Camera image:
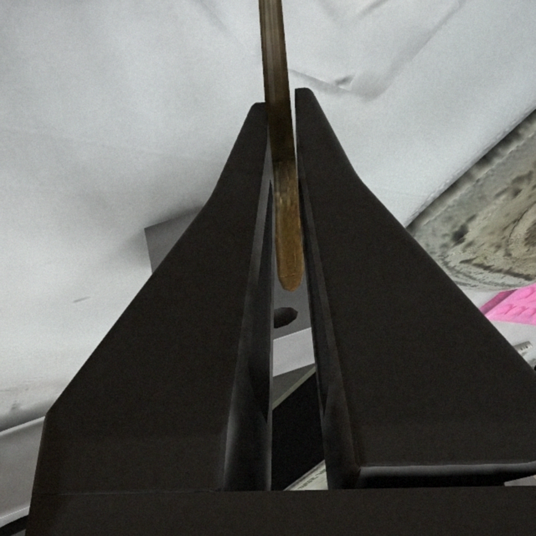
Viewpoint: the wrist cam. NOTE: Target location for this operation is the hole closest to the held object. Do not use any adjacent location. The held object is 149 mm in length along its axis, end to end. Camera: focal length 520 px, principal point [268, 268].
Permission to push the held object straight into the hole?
Not yet. Swing the held object's tail end 5.4° left, pivoting on its leading end. Shift the held object 7 mm left and 3 mm away from the camera. Then push it straight in.
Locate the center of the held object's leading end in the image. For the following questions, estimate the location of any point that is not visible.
[292, 289]
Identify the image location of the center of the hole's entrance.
[279, 317]
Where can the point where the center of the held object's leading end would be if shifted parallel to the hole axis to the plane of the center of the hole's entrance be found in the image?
[300, 320]
